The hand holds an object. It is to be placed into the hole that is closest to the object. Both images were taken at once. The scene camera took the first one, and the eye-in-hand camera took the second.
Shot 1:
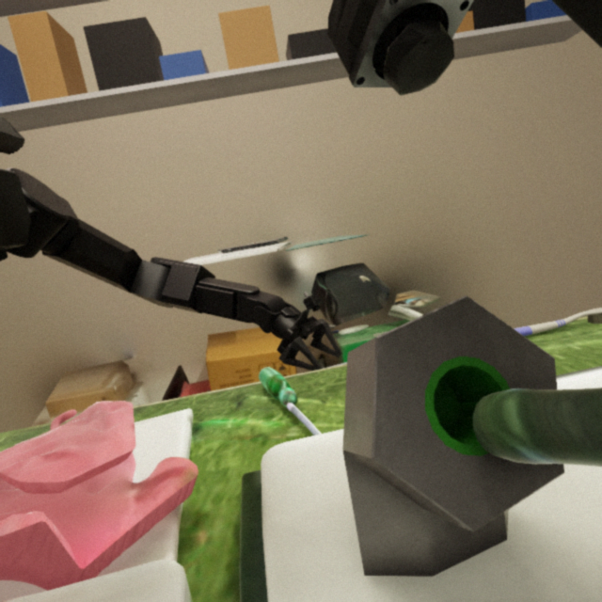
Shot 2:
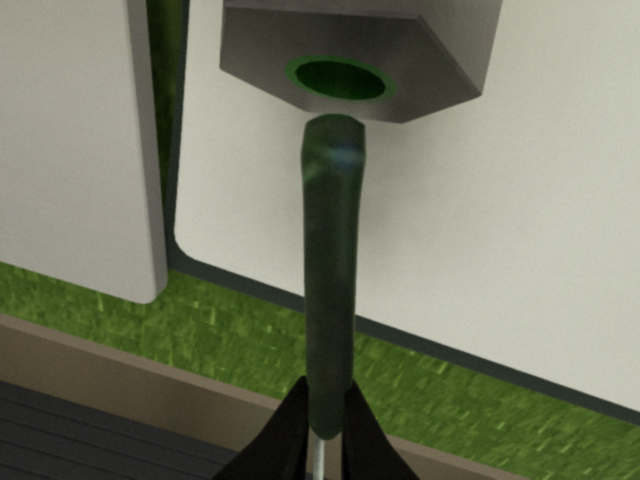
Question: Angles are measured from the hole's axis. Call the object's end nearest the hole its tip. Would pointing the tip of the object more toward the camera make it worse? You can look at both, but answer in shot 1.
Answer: Yes

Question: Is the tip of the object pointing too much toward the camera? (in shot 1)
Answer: Yes

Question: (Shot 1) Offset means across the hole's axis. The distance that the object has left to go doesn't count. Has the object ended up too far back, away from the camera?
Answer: Yes

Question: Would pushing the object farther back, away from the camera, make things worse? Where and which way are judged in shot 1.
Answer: Yes

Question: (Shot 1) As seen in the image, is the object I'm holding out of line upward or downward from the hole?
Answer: downward
